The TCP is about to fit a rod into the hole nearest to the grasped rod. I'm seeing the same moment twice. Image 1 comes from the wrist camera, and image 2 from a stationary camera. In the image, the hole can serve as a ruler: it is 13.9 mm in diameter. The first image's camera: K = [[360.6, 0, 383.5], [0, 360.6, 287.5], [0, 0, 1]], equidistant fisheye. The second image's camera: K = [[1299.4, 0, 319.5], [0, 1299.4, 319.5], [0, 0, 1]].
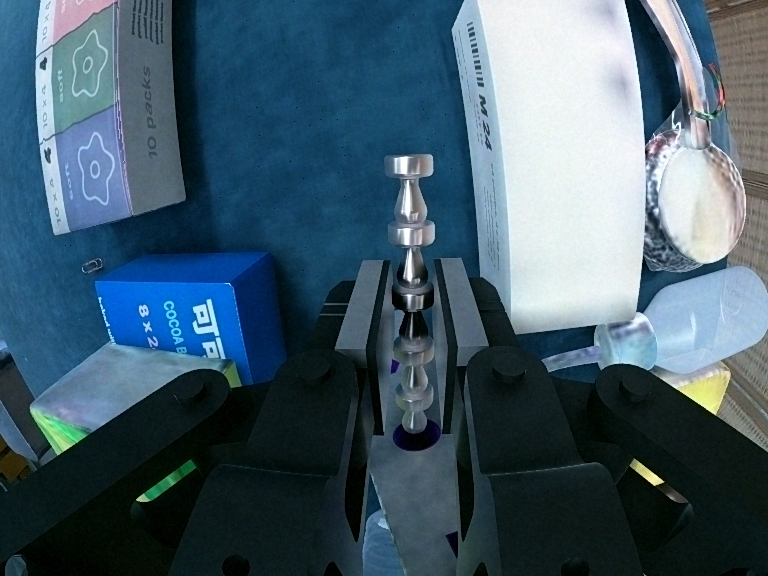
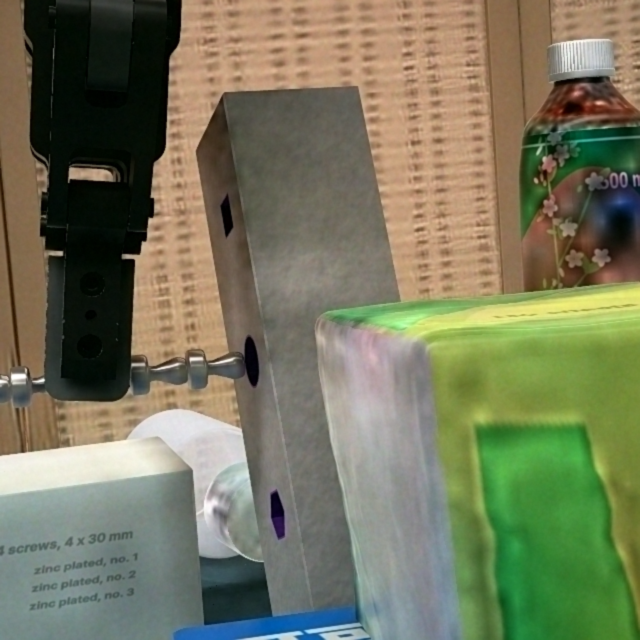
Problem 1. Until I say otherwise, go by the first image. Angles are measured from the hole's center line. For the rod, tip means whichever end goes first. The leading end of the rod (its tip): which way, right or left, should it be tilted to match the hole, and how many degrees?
Right, 6.3°
